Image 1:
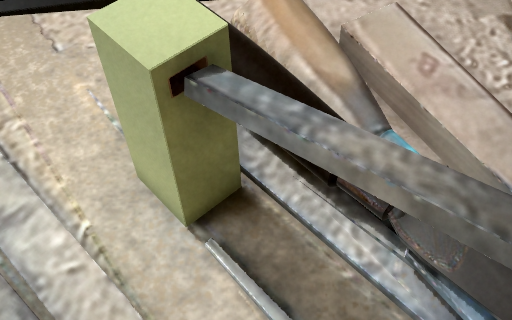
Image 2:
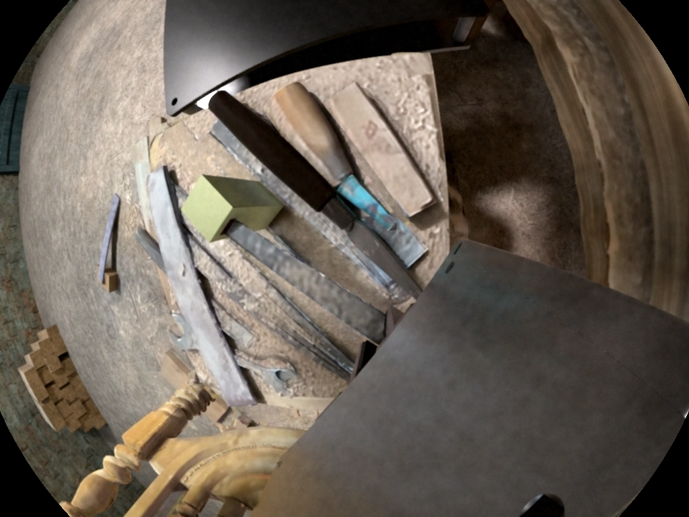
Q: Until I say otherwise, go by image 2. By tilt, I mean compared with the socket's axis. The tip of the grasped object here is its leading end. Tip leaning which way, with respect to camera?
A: Away from the camera.

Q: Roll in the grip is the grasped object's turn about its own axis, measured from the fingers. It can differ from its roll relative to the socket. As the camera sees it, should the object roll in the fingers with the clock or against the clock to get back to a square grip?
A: against the clock

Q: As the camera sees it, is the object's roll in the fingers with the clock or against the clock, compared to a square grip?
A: with the clock

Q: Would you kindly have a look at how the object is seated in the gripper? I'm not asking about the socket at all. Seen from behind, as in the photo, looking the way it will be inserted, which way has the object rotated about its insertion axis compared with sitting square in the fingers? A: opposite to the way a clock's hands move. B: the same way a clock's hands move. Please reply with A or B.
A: B

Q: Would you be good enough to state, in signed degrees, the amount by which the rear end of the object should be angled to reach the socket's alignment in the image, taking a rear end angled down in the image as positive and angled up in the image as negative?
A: +10°

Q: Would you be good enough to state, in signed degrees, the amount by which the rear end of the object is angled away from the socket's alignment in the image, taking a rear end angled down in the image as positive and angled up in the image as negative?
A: -10°

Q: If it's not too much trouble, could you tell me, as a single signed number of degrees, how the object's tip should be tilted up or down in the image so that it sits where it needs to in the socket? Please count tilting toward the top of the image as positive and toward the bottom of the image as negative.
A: +10°

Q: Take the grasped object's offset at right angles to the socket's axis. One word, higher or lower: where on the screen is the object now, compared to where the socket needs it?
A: higher

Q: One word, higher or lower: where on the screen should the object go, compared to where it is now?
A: lower

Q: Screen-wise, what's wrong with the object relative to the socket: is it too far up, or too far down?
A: It's too far up on the screen.

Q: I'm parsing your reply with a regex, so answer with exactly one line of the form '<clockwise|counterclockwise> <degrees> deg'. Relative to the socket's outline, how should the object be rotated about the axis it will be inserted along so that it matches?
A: counterclockwise 14 deg
